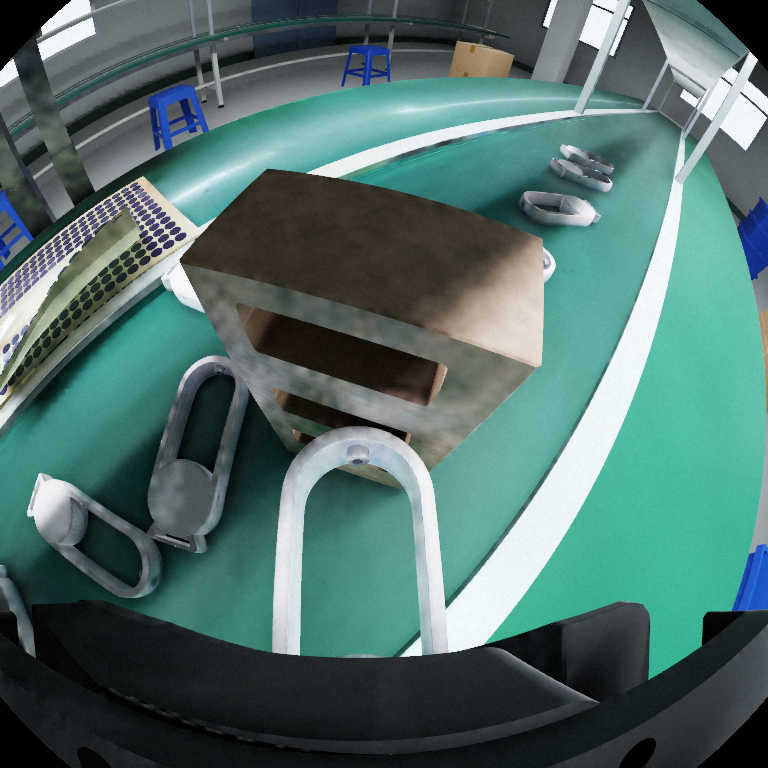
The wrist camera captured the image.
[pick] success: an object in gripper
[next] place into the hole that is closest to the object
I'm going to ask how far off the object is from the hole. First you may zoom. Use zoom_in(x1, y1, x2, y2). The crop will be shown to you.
zoom_in(120, 300, 520, 700)
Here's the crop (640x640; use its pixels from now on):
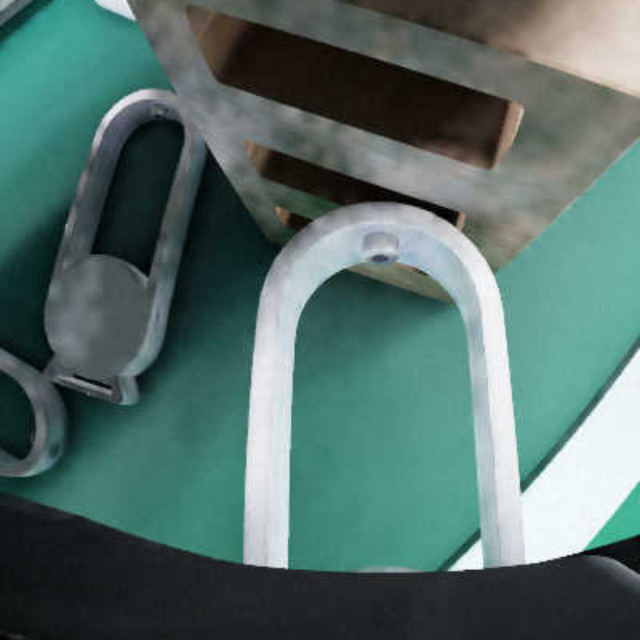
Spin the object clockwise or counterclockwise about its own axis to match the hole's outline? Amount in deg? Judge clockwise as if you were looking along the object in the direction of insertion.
clockwise, 4°
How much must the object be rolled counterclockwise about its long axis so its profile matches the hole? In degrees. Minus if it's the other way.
-4
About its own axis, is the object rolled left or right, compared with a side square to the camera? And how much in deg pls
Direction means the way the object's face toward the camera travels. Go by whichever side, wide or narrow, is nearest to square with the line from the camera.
left, 1°
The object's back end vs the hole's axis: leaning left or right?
right
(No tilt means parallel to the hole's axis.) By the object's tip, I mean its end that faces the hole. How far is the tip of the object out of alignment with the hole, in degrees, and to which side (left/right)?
16 degrees, left
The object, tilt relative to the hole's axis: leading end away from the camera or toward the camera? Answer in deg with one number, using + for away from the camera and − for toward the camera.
15
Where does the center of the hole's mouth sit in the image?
[351, 194]
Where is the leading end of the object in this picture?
[380, 217]
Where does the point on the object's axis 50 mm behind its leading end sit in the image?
[381, 420]
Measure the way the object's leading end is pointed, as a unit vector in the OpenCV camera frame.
[-0.04, -0.79, 0.62]
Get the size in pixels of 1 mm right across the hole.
3.9
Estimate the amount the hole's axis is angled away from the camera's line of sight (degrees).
72°
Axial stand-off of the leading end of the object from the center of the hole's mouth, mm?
3.7 mm
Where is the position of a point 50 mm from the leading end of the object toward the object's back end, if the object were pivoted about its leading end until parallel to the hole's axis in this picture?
[312, 410]
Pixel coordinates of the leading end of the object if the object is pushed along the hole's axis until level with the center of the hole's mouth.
[385, 204]
